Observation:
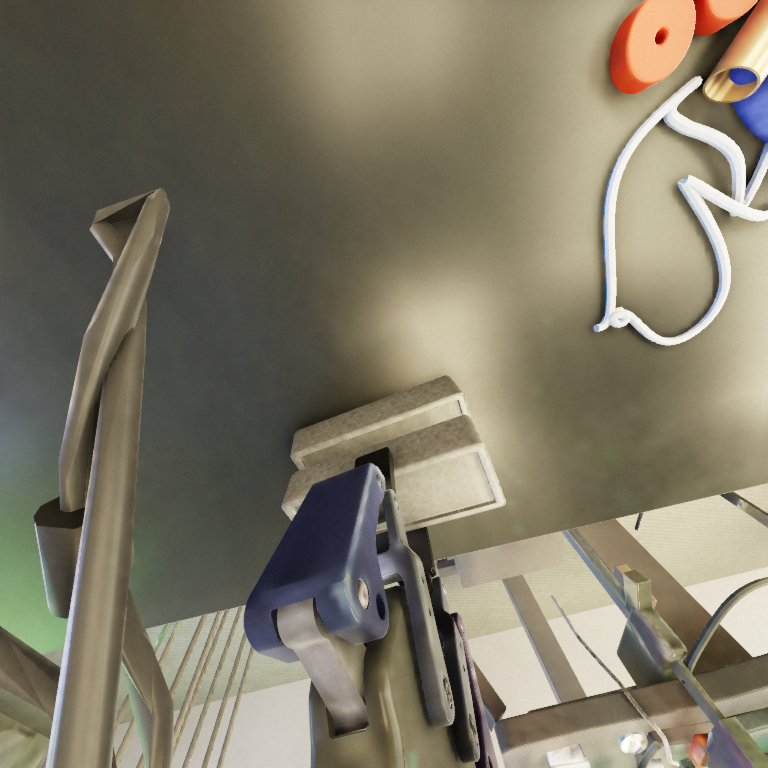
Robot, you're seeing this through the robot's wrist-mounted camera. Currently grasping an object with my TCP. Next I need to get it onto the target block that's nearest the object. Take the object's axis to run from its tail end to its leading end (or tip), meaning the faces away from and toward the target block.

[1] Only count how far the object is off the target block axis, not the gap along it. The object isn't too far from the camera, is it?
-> Yes, it is.
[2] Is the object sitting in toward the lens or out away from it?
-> out
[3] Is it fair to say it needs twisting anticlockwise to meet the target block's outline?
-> No
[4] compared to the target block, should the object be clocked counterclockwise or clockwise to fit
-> clockwise
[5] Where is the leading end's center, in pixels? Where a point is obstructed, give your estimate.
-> [388, 470]
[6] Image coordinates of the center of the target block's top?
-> [386, 450]
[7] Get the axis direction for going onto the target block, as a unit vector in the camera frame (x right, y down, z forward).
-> [-0.10, -0.41, 0.91]
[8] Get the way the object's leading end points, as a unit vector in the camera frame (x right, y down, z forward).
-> [0.05, -0.41, 0.91]
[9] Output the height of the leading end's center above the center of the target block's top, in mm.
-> 11
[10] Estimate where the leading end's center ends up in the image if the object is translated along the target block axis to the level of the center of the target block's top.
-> [386, 459]
